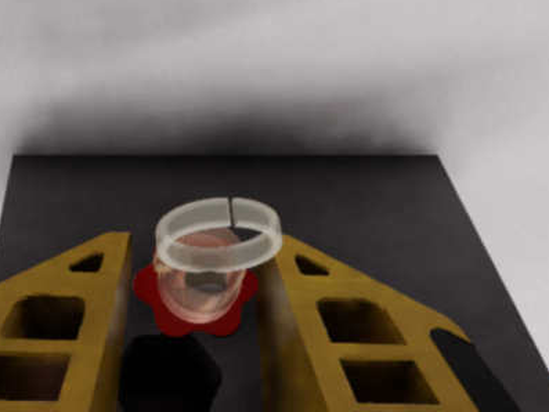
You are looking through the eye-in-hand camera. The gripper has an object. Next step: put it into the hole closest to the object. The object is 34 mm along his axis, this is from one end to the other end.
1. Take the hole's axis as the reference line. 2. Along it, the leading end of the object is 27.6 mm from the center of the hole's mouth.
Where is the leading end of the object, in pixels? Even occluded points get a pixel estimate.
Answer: [194, 288]
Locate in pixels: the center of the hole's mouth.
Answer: [165, 378]
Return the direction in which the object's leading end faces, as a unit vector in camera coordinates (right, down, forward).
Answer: [-0.17, 0.63, 0.76]
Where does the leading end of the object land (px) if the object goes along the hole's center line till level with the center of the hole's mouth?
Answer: [183, 350]
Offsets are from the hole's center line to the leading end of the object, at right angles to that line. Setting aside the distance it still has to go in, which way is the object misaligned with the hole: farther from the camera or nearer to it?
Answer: Farther
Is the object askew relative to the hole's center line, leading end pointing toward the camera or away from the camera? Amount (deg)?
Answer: Away, 9 deg
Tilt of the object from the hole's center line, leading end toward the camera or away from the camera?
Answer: Away
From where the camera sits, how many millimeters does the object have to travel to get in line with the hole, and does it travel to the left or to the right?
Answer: 3.0 mm, to the left
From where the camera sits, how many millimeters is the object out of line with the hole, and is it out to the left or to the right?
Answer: 3.0 mm, to the right
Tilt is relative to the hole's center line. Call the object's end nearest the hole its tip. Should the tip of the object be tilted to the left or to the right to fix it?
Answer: The tip should be tilted to the right.
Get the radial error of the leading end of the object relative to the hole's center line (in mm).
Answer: 7.3 mm
